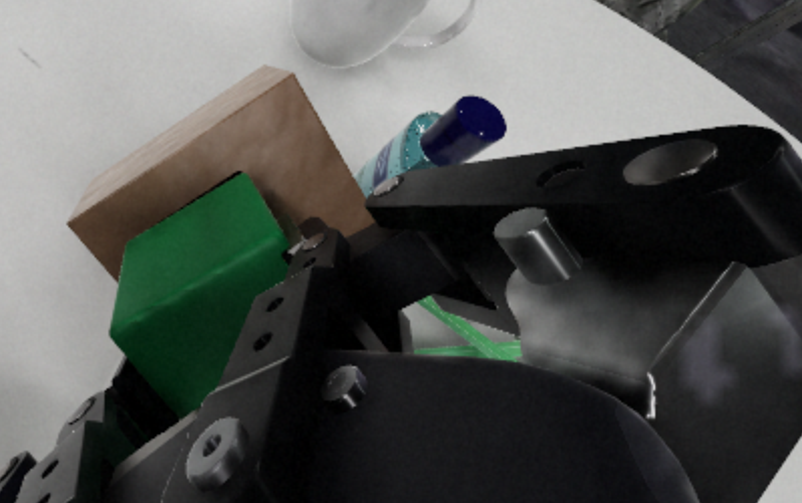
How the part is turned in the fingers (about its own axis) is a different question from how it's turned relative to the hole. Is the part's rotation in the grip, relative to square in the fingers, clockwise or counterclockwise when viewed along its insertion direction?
Clockwise
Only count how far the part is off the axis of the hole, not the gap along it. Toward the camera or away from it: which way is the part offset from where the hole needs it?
Toward
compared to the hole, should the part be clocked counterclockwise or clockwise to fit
counterclockwise
